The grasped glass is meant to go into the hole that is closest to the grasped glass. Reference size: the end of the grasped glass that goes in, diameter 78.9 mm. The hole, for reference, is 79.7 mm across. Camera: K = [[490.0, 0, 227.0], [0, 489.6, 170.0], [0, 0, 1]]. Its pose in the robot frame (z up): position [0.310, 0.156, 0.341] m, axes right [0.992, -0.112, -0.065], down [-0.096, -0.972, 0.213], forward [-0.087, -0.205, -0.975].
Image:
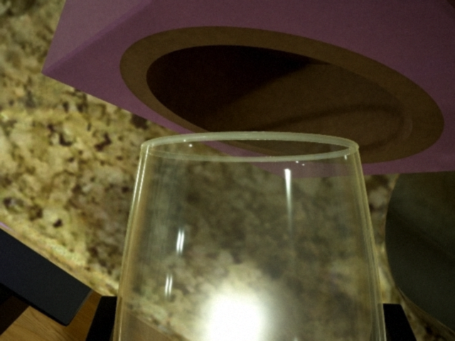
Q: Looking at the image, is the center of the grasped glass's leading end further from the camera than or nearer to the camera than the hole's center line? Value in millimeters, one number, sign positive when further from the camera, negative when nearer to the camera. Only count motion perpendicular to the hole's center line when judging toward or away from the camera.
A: 10

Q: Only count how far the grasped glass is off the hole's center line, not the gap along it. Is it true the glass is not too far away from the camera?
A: No

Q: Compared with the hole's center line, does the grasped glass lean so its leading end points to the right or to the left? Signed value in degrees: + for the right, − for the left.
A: -13

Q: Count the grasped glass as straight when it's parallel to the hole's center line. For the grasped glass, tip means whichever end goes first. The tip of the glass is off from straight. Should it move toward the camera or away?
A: away

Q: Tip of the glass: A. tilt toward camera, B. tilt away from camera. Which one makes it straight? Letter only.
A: B

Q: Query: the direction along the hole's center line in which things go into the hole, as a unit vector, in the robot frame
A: [0.29, 0.85, -0.43]

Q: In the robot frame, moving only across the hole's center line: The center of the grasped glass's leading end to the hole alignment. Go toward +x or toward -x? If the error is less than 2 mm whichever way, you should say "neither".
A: +x

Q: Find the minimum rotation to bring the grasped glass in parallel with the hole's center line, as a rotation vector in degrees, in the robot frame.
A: [-10, -2, -12]

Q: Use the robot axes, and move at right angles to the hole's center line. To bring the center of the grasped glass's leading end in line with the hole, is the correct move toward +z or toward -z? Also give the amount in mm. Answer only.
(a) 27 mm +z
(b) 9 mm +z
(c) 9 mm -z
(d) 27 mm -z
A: b

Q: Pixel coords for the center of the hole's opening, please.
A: [274, 113]

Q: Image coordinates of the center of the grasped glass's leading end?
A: [248, 146]

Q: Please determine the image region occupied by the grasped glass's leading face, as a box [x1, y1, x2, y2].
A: [141, 131, 359, 157]

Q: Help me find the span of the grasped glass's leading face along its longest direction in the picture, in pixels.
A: 218 px

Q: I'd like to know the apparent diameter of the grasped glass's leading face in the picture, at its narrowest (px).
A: 26 px

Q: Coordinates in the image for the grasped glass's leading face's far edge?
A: [244, 157]

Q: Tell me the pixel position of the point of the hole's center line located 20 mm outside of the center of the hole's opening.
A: [260, 175]

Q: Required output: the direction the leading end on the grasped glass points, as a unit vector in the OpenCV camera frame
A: [0.00, -1.00, 0.07]

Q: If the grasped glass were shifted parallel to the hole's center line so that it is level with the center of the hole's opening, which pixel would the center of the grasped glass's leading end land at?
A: [254, 120]

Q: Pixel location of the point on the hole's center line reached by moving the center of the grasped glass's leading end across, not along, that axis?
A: [267, 141]
